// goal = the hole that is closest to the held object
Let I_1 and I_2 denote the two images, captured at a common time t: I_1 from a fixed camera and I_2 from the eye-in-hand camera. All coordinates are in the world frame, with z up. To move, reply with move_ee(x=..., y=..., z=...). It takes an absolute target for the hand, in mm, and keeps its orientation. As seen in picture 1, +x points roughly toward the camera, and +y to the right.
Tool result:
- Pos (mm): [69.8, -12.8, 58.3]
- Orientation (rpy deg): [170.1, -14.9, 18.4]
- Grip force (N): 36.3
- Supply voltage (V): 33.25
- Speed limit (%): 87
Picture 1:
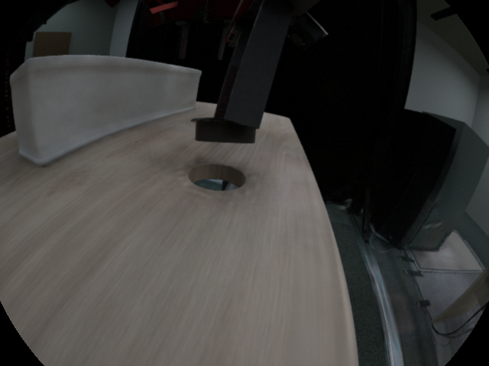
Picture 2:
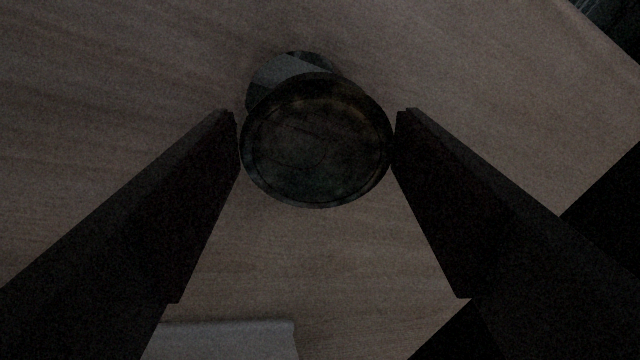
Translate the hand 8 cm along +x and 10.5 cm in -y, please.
move_ee(x=149.8, y=-117.8, z=58.3)
